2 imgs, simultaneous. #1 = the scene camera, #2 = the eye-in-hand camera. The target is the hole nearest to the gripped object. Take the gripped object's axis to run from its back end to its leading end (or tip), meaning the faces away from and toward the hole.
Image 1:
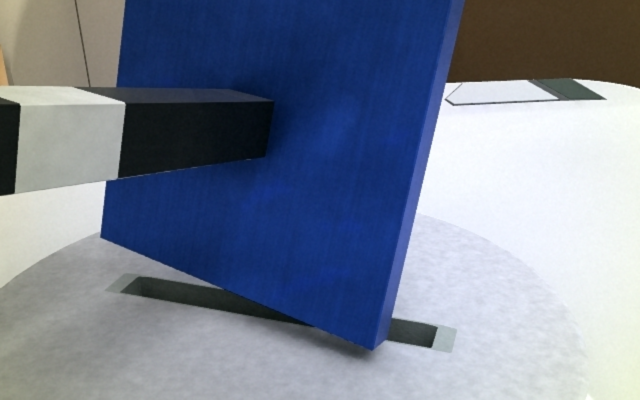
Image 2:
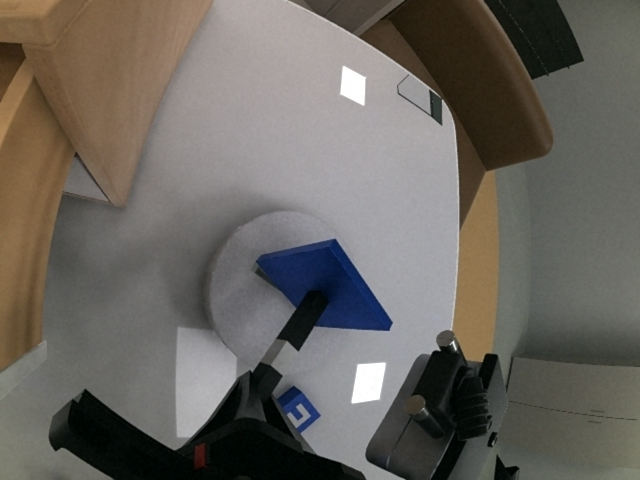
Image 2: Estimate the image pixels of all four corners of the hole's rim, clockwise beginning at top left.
x=260, y=263, x=329, y=312, x=324, y=321, x=254, y=272

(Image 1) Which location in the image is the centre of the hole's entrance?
x=271, y=308

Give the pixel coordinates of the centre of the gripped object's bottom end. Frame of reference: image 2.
x=288, y=293

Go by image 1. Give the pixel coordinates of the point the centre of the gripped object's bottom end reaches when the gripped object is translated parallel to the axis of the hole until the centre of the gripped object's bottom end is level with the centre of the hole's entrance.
x=232, y=310

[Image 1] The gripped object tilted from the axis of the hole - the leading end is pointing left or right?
Left

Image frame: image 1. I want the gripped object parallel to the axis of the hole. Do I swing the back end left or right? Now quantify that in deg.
Left, 12°

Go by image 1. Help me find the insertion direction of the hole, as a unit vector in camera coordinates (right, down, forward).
[0.01, 0.92, 0.39]

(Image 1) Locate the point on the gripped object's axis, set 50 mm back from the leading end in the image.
x=266, y=66

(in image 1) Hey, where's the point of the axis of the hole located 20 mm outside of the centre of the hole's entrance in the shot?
x=267, y=231

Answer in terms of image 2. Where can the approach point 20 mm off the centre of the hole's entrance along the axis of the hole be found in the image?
x=305, y=296

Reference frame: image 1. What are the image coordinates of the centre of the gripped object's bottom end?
x=230, y=284

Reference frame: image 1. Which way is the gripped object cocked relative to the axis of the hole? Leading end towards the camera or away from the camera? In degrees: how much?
Towards, 7°

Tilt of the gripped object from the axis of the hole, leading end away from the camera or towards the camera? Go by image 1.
Towards

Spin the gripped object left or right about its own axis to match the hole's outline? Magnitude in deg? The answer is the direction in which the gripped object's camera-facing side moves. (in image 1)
Right, 11°

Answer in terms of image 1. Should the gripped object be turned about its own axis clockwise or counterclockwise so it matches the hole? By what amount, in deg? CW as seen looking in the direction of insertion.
Counterclockwise, 11°

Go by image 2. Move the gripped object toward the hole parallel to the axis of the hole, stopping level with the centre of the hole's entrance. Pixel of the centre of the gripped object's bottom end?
x=284, y=292

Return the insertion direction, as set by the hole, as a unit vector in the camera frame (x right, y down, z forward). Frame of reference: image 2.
[-0.52, 0.09, 0.85]

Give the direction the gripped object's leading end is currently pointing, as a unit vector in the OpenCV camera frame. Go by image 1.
[-0.18, 0.95, 0.25]

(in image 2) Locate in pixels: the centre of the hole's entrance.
x=294, y=294

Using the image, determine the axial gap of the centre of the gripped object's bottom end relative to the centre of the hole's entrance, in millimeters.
7 mm

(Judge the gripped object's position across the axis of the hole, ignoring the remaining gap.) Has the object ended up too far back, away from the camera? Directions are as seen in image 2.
No

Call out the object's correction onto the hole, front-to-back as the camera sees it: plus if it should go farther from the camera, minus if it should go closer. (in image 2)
+9 mm
